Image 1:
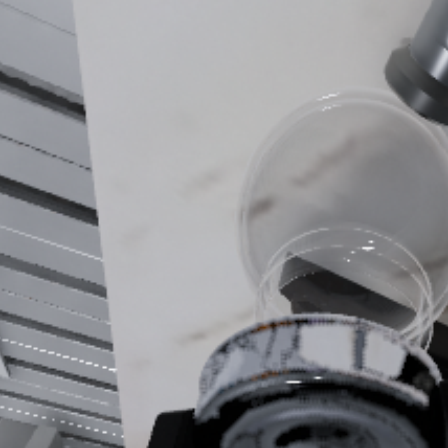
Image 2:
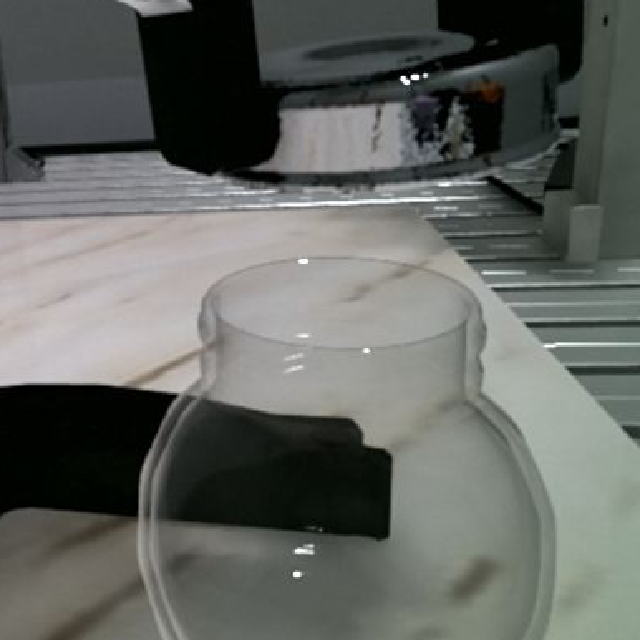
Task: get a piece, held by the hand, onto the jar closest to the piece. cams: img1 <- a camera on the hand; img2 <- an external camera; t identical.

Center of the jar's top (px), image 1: [341, 339]
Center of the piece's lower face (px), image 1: [322, 404]
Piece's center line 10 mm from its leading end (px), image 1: [321, 442]
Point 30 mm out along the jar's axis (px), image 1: [330, 432]
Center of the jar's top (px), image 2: [335, 296]
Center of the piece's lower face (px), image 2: [368, 146]
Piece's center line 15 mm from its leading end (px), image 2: [365, 49]
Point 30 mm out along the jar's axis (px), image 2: [337, 127]
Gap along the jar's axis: 27.5 mm
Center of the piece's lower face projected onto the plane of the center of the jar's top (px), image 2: [365, 308]
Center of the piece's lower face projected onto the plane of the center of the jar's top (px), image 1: [334, 318]
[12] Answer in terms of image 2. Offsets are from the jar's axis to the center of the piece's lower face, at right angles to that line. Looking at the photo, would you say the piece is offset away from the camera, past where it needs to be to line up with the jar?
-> No
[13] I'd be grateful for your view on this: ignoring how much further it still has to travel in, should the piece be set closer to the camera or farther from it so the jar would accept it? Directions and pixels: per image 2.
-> farther
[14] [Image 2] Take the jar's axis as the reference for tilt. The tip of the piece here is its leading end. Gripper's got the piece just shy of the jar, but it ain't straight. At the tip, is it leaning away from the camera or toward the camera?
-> Away
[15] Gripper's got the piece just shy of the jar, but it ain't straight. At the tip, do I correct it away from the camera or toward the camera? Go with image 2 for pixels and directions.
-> Toward
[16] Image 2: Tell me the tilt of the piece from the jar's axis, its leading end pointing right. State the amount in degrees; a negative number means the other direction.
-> 3
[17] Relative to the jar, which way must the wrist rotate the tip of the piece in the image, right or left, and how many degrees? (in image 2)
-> Left, 3 degrees
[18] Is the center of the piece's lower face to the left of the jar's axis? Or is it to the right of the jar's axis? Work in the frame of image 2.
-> Right
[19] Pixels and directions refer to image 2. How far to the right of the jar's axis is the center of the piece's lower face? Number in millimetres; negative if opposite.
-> 4.9
